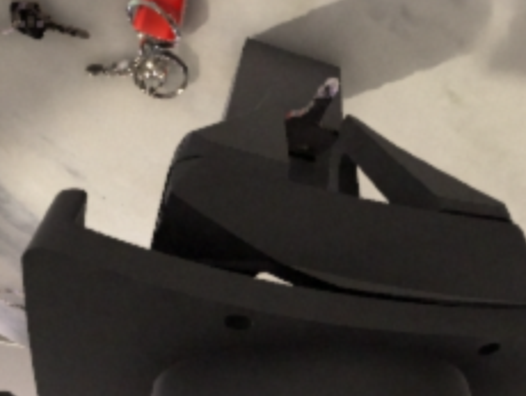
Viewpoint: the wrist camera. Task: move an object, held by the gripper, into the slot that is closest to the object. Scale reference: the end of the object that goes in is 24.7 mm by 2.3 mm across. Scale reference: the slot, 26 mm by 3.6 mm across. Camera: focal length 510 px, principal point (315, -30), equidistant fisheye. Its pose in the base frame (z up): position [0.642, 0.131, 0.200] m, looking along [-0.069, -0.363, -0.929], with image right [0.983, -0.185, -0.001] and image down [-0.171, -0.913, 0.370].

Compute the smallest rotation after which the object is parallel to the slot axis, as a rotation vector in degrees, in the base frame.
[-18, 11, -1]

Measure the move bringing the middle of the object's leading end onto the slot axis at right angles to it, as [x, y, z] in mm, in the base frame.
[-2.3, 1.4, -0.4]

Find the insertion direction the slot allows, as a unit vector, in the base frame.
[-0.51, -0.86, 0.00]

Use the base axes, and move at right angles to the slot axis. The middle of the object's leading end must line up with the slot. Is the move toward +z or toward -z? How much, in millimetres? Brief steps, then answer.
Move to the right ≈ -2.7 mm, along [0.83, -0.50, 0.23]
Move away from the viewer ≈ -0.2 mm, along [0.20, -0.12, -0.97]
z: -2.7 × 0.23 + -0.2 × -0.97 = -0.4 mm
Final answer: 0.4 mm -z

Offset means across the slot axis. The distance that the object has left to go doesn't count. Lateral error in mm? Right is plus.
2.7 mm

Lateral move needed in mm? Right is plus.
-2.7 mm

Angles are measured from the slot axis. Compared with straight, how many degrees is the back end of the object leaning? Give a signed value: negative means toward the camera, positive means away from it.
-21°

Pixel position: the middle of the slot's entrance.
(281, 150)

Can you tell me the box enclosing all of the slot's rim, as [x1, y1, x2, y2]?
[246, 136, 316, 163]

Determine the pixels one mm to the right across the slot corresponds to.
2.8

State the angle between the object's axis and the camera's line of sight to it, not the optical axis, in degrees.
30

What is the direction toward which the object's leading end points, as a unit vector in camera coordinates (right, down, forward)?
[-0.31, 0.69, 0.66]

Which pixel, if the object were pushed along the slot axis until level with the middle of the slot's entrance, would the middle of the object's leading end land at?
(289, 152)

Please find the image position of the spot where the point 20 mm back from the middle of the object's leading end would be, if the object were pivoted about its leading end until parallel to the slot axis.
(310, 107)
